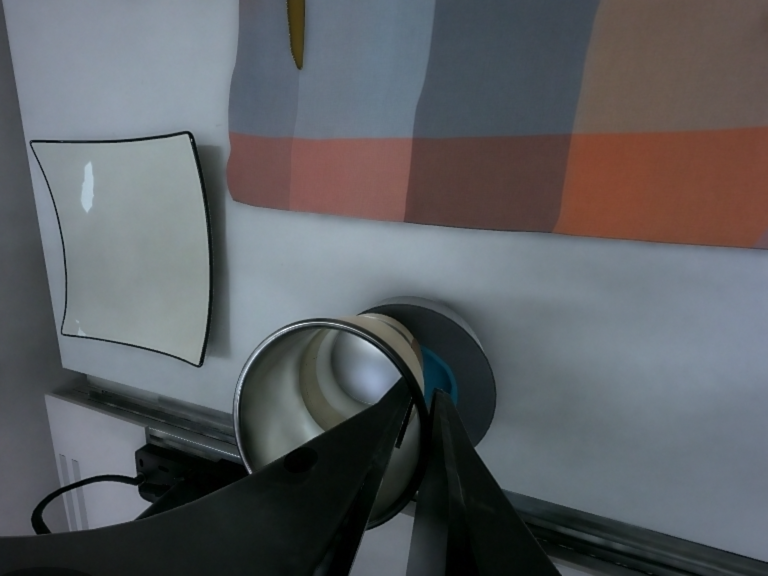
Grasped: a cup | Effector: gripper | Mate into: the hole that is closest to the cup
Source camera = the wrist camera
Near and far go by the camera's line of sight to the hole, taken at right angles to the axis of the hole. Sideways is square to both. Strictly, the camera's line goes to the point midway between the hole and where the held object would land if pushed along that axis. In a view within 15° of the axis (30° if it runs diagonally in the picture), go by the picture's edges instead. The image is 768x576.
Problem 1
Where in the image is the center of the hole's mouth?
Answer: [401, 389]
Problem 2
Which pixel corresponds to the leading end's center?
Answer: [374, 359]
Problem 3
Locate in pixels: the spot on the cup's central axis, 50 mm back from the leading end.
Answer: [350, 389]
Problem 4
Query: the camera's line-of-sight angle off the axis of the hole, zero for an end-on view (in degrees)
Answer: 33 deg
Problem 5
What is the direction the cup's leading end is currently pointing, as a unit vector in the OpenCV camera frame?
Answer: [0.20, 0.01, 0.98]
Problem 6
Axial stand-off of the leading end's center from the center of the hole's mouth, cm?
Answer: 0.5 cm
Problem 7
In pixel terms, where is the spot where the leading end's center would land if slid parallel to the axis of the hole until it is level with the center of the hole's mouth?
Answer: [376, 356]
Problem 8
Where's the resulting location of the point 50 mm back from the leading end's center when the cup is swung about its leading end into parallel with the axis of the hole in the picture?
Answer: [346, 402]
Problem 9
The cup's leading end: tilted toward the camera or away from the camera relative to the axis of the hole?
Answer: Away
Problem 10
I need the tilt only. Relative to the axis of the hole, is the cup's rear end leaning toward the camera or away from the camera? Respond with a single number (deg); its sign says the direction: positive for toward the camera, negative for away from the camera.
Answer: 8
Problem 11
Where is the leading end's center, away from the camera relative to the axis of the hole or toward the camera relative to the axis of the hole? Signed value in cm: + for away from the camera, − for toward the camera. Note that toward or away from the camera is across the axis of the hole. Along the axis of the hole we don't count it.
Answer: -1.4
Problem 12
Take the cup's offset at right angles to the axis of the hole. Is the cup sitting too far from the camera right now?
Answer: No
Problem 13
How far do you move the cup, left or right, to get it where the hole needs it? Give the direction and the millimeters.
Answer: 27 mm right
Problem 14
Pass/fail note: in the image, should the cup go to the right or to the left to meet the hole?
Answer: To the right
